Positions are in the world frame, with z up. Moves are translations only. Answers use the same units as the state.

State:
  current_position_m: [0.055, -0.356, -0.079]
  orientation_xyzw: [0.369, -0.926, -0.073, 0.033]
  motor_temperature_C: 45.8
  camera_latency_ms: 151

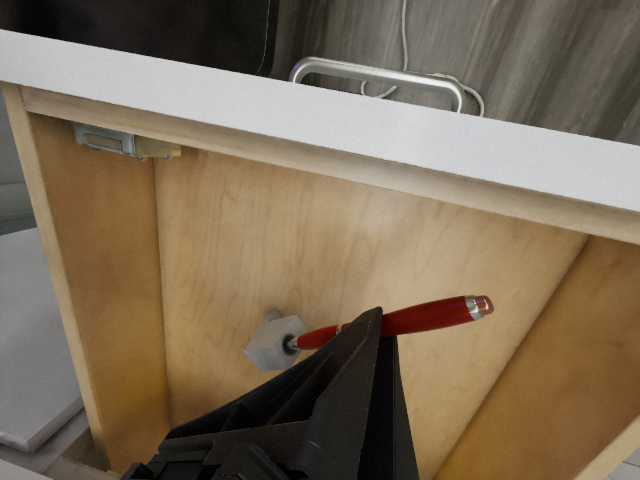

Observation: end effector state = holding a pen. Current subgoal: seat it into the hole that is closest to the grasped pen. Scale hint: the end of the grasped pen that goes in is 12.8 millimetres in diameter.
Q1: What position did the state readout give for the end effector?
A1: [0.055, -0.356, -0.079]

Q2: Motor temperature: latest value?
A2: 45.8 C
